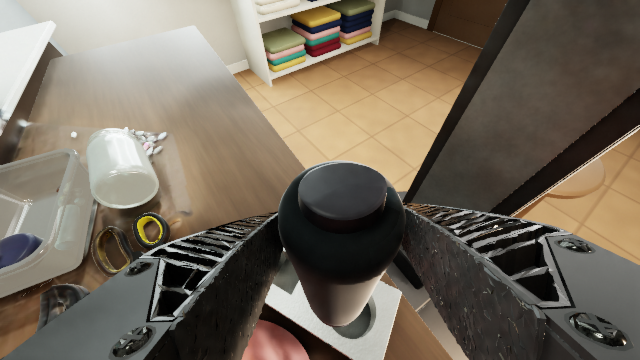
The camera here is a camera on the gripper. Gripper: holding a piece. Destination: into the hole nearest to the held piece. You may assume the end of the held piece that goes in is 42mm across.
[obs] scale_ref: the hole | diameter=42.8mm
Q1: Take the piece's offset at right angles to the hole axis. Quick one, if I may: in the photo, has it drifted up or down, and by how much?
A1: Up, 3 mm
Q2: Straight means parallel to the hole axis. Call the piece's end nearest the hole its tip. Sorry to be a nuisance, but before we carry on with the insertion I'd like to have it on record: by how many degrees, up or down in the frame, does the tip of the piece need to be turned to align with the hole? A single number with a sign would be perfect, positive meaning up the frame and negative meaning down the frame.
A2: +7°
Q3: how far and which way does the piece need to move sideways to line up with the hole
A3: 13 mm right
